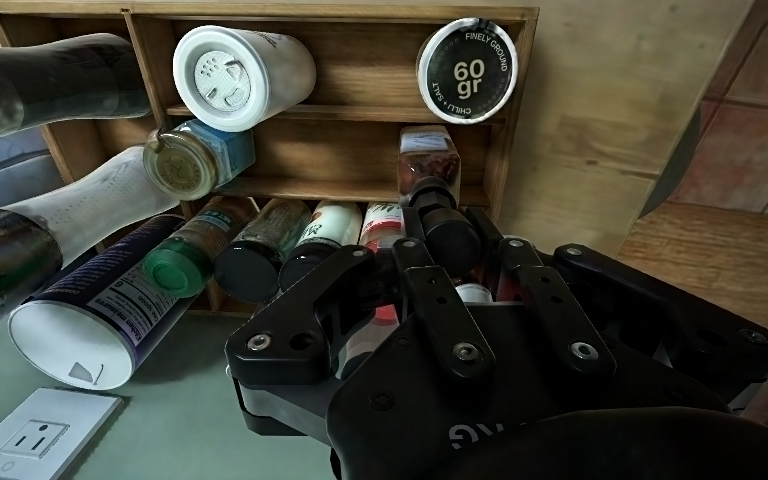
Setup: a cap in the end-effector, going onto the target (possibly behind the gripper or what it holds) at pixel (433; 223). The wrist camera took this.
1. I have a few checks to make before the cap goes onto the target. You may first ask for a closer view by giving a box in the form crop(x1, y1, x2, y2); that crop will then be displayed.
crop(380, 170, 490, 280)
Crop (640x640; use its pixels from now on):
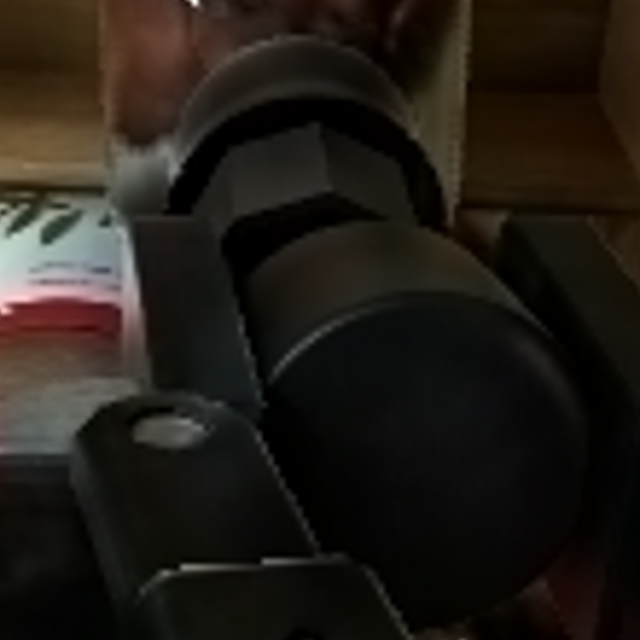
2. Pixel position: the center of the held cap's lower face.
(362, 375)
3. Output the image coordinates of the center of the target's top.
(312, 309)
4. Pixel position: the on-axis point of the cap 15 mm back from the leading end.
(401, 445)
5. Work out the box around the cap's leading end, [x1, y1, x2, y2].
[203, 220, 522, 520]
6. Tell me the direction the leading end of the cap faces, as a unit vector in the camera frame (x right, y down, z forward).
[-0.03, -0.36, 0.93]
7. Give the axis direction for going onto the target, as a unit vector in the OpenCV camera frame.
[0.06, -0.49, 0.87]
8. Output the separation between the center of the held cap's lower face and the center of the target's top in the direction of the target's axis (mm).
9
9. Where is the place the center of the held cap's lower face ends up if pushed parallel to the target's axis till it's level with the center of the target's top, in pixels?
(353, 324)
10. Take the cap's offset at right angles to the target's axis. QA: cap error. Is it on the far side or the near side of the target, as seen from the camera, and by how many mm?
Far side, 2 mm
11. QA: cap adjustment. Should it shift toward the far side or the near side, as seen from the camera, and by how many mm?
Near side, 2 mm
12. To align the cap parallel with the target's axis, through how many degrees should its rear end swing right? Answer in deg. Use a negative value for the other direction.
-7
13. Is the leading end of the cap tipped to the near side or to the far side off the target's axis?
far side
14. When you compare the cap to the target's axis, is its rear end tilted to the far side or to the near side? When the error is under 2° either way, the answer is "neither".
near side
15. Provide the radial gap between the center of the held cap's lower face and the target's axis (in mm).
4
